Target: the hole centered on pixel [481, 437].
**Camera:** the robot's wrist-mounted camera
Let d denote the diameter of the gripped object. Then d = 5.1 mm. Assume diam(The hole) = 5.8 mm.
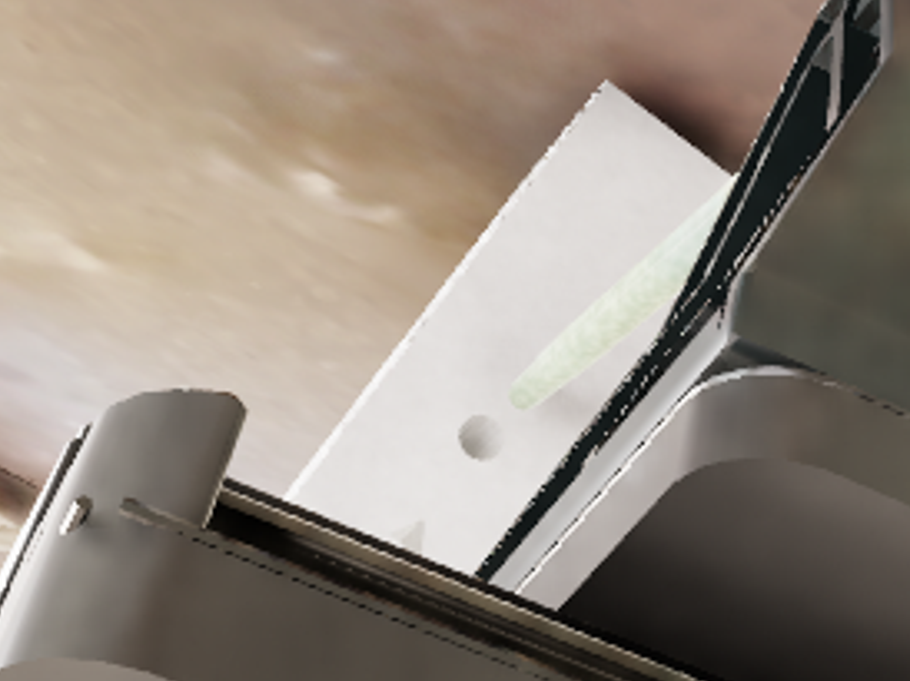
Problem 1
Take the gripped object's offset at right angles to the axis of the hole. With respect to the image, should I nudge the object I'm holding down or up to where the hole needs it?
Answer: down
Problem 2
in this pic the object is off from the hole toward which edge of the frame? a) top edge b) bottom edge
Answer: a
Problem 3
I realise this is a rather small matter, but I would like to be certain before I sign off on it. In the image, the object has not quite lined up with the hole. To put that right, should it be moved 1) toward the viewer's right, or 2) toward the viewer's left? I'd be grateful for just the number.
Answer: 2
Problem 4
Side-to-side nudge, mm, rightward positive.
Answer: -4 mm
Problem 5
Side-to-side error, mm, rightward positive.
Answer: 4 mm
